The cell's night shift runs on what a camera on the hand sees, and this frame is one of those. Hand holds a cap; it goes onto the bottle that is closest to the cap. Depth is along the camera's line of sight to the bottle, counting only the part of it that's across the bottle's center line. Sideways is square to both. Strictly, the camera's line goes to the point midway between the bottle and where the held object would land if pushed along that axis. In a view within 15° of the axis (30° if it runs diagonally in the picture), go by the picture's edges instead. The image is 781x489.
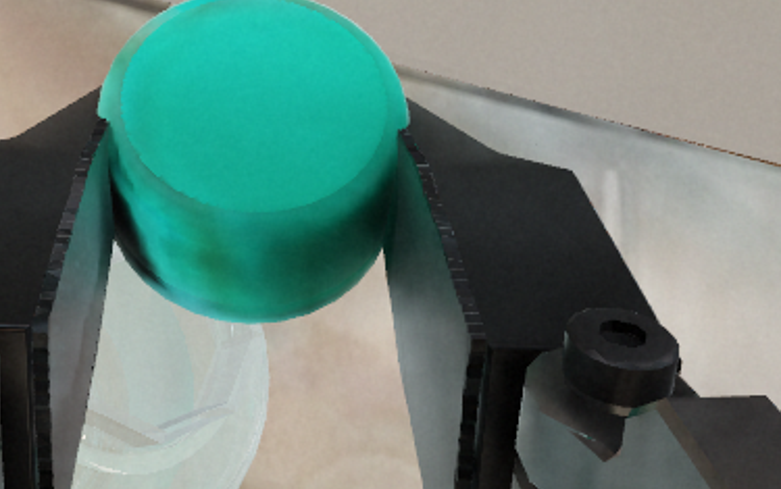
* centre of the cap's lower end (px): (247, 193)
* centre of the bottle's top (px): (163, 329)
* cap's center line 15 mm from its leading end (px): (252, 113)
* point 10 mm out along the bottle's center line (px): (188, 318)
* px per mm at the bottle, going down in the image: 8.6
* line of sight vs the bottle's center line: 18°
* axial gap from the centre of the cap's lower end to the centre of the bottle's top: 20.1 mm
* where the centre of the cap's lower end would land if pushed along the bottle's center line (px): (192, 230)

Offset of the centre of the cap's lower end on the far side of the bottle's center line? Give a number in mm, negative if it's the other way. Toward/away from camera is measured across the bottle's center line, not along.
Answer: 9.4

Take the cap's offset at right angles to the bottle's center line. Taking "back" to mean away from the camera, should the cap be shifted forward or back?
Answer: forward

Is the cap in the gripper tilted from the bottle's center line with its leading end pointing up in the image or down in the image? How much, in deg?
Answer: down, 24°

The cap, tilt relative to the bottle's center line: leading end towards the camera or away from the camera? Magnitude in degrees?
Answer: away, 6°

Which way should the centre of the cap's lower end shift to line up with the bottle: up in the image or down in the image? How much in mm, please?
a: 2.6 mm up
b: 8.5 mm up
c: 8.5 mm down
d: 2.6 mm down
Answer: c
